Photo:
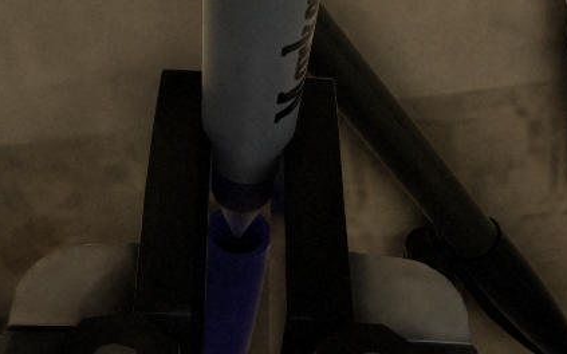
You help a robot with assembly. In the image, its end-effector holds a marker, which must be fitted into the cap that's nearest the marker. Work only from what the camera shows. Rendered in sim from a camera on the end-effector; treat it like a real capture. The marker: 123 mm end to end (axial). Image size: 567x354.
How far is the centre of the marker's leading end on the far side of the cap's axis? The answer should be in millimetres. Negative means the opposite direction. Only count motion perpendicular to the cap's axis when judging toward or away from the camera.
-9.7
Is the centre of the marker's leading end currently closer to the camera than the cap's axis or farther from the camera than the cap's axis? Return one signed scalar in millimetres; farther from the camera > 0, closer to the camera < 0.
-9.7
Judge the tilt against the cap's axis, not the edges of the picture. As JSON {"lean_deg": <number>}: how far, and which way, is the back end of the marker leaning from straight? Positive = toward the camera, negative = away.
{"lean_deg": 17}
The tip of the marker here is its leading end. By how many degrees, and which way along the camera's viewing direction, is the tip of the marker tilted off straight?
17° away from the camera
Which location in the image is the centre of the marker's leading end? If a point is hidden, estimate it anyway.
[237, 235]
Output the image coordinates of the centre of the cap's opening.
[237, 232]
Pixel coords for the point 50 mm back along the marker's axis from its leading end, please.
[254, 67]
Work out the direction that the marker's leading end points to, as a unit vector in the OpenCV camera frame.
[-0.07, 0.50, 0.86]
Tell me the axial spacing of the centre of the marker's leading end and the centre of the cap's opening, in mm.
11.6 mm
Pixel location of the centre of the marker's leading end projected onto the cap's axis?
[242, 188]
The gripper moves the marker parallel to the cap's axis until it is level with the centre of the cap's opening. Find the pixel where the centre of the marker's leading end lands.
[231, 278]
